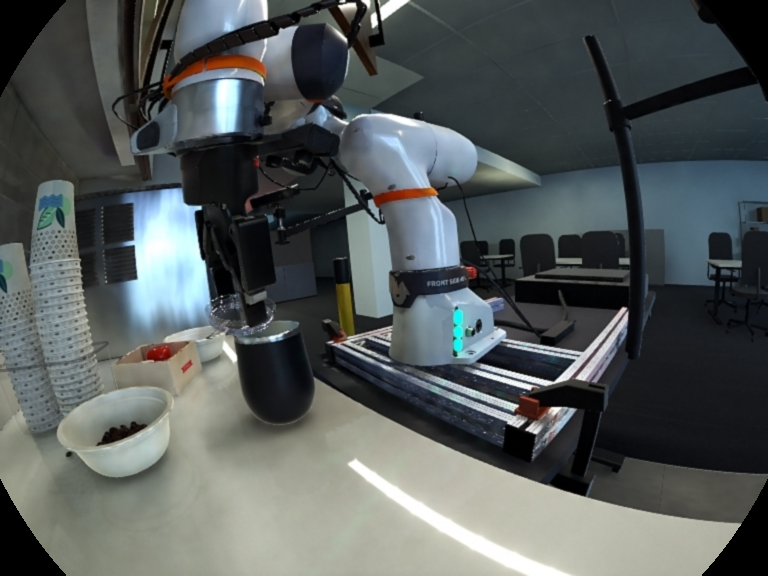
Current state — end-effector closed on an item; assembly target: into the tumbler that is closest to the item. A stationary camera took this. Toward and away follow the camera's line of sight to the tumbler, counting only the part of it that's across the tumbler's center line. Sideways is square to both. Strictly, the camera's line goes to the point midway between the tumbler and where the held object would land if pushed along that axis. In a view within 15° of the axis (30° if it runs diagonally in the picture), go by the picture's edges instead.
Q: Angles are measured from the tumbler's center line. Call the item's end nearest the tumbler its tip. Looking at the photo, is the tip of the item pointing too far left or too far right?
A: It's pointing too far left.

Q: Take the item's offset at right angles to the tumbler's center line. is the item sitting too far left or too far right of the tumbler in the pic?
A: too far left

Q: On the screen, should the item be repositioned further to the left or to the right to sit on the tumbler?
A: It should be repositioned further to the right.

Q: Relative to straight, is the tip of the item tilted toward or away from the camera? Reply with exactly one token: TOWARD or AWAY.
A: AWAY

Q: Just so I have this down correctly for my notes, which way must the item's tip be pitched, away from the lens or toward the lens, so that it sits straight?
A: Toward

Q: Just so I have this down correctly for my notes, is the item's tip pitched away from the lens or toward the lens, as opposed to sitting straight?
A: Away
